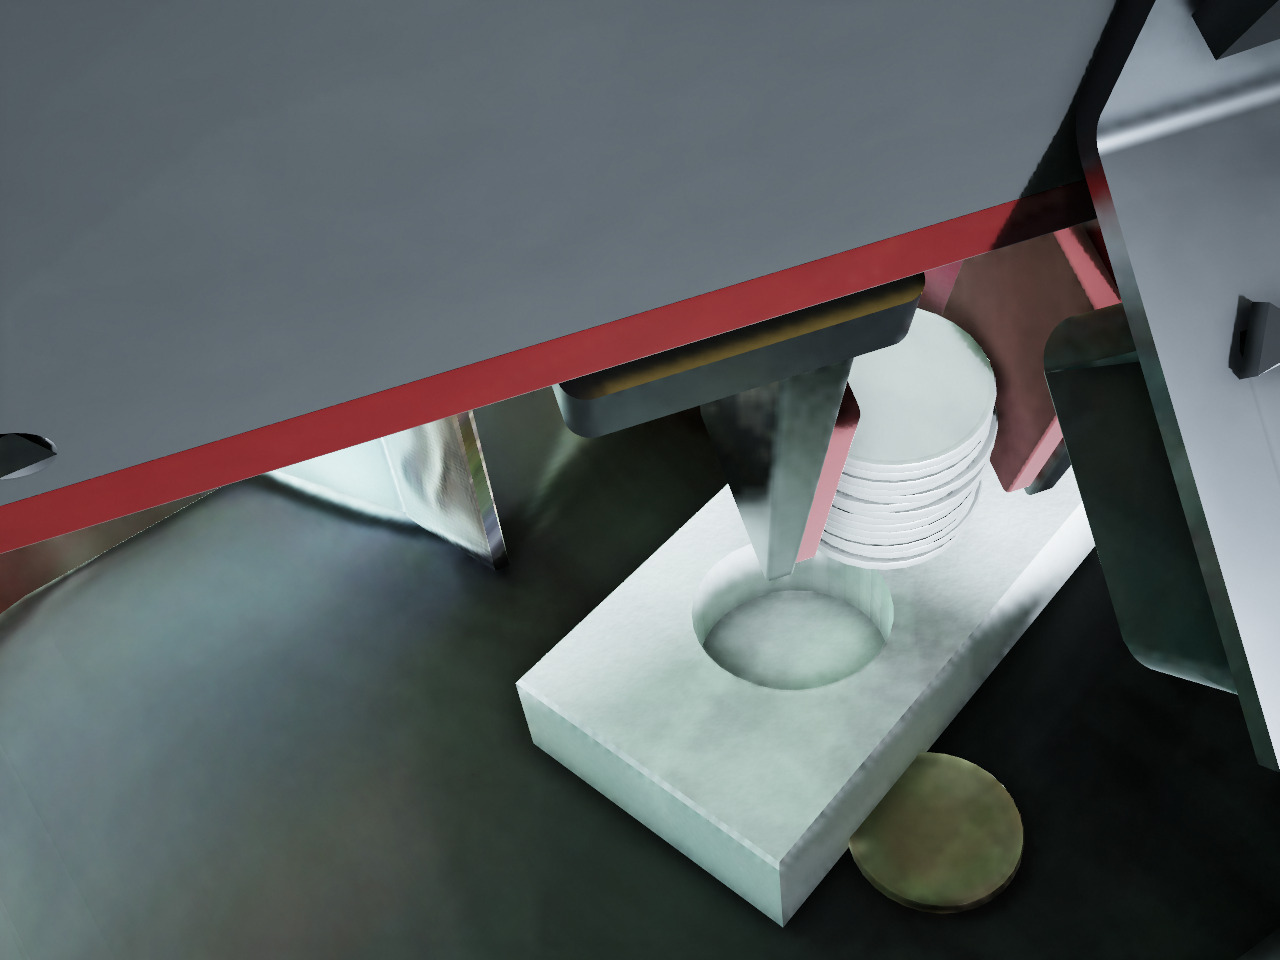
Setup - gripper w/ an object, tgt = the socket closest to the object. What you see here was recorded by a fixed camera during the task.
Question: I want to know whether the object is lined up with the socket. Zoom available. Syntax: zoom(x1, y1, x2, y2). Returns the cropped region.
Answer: zoom(650, 110, 1270, 730)
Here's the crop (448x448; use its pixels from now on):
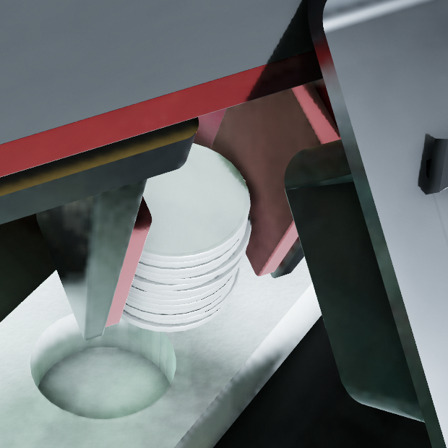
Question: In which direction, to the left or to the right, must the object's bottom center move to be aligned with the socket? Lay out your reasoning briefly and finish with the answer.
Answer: Bottom at (165, 272), socket at (102, 360)
Gap along the axis ≈ 20.4 mm
Pushed straight in, it lands at (163, 345)
Its miss has a component of 60.9 px to the right
Scale that way ≈ 5.21 px/mm
Offset = 60.9 / 5.21 = 11.7 mm
So: Left
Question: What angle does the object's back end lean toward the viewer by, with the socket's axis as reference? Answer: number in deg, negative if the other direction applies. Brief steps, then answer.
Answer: Bottom at (165, 272)
20 mm back along its center line: (173, 201)
If it were straight, that would be at (167, 188)
The difference has a component of 11.5 px toward the viewer
At about 4.08 px/mm, that's 11.5 / 4.08 = 2.8 mm
Its back end leans asin(2.8 / 20) = 8° that way, so its bottom points away from the viewer
So: 8
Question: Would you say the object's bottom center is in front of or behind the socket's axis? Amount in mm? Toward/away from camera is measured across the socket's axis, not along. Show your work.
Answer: Bottom at (165, 272), socket at (102, 360)
Gap along the axis ≈ 20.4 mm
Pushed straight in, it lands at (163, 345)
Its miss has a component of 16.1 px away from the viewer
Scale that way ≈ 4.02 px/mm
Offset = 16.1 / 4.02 = 4.0 mm
So: Behind, 4.0 mm
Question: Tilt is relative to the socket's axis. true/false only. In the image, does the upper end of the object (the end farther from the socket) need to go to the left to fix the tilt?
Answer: true
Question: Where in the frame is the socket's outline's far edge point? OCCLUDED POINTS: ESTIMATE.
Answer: (103, 306)
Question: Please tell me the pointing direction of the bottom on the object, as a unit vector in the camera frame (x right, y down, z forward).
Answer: [0.08, 0.59, 0.81]
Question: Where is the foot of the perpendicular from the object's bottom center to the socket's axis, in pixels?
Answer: (99, 289)
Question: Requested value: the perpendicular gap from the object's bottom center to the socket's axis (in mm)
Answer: 12.4 mm
